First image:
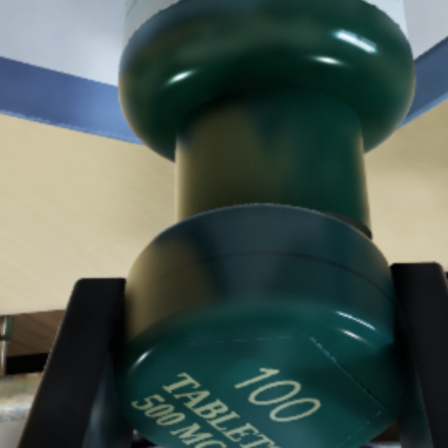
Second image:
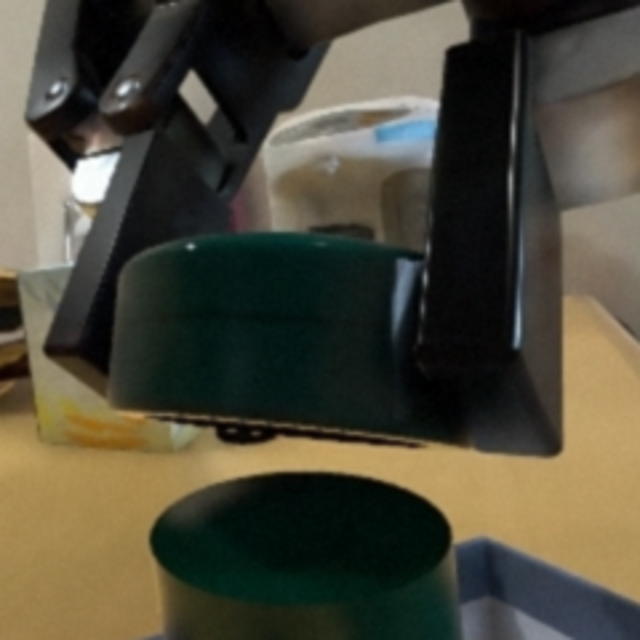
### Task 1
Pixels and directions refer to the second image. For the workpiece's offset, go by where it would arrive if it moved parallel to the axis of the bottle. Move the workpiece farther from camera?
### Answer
No
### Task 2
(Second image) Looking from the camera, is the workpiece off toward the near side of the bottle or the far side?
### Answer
Far side
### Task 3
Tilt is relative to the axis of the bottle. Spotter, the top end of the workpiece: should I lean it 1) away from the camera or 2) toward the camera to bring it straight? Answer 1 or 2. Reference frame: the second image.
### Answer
2
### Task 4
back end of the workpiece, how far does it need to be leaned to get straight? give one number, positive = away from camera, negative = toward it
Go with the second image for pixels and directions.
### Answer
-19°
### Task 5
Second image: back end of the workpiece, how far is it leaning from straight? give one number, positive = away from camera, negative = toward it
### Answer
+19°
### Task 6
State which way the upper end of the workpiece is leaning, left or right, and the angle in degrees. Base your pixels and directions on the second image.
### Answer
Right, 10 degrees
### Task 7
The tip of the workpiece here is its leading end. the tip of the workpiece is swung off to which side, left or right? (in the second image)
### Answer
left
